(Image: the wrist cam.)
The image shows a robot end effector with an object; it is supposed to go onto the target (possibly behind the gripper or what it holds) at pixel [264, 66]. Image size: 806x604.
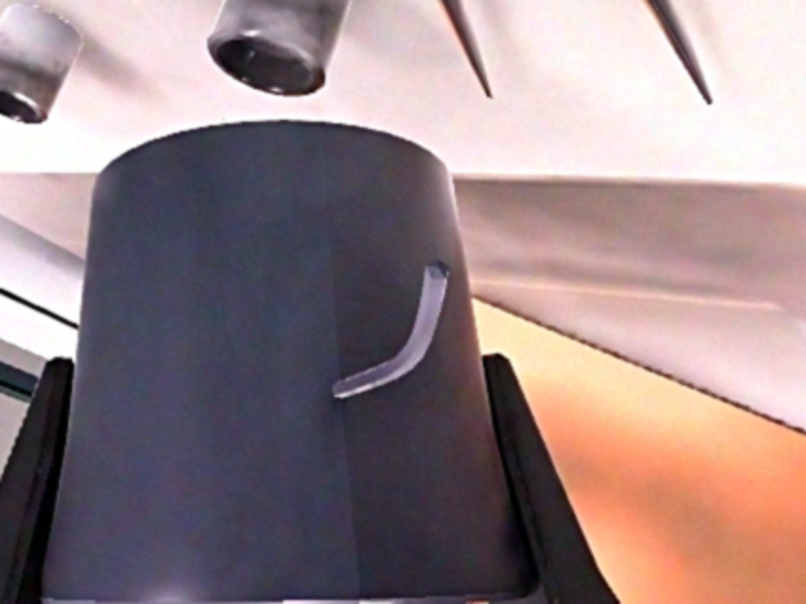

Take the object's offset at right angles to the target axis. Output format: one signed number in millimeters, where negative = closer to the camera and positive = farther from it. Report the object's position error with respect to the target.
12.0
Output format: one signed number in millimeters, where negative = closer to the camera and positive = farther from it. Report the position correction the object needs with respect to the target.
-12.0
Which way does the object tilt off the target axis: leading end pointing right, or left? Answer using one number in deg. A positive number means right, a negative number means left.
-19
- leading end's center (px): [271, 196]
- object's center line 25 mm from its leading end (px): [277, 374]
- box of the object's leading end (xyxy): [92, 119, 451, 250]
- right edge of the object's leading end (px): [443, 202]
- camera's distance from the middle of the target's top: 12.3 cm
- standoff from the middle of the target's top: 13.9 mm
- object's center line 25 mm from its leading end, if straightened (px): [215, 365]
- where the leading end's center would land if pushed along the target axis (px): [299, 114]
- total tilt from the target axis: 20°
